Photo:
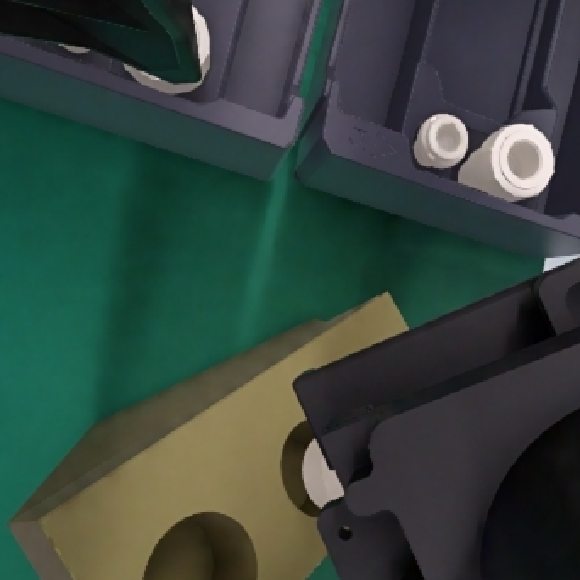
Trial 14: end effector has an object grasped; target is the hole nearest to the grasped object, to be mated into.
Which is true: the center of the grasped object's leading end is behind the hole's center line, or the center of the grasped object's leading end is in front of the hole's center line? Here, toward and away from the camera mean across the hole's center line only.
behind
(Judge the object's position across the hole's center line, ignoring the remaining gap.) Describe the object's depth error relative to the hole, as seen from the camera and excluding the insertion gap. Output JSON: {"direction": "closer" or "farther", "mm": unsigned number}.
{"direction": "farther", "mm": 2.1}
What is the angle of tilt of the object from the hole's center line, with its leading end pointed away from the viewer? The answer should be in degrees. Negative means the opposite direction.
-1
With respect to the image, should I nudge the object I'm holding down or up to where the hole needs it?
up
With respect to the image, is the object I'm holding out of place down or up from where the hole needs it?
down
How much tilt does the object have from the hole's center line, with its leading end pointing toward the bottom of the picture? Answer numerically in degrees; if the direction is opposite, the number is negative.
0
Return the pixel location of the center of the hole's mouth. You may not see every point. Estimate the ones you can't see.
[321, 465]
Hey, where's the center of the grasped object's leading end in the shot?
[331, 471]
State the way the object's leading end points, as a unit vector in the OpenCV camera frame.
[-0.65, 0.33, 0.69]
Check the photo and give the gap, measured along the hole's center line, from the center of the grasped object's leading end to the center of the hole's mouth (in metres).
0.0036
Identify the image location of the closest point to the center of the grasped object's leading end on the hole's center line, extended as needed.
[326, 465]
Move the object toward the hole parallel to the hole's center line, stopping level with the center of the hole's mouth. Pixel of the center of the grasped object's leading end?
[326, 472]
